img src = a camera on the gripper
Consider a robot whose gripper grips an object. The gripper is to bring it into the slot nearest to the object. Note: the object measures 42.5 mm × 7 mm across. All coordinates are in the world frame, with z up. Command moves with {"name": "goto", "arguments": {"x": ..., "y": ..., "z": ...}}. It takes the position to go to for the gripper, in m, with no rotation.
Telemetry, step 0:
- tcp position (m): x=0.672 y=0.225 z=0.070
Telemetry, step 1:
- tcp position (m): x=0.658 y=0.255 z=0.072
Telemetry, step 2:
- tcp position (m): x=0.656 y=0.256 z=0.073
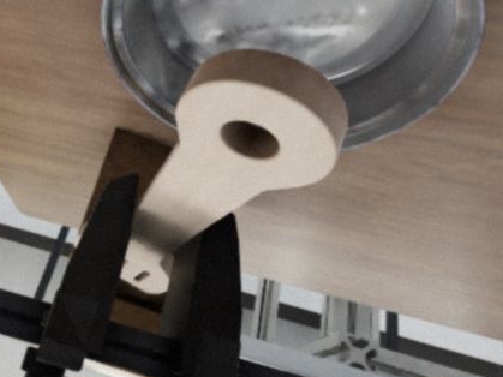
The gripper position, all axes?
x=0.656 y=0.256 z=0.073

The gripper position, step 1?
x=0.658 y=0.255 z=0.072
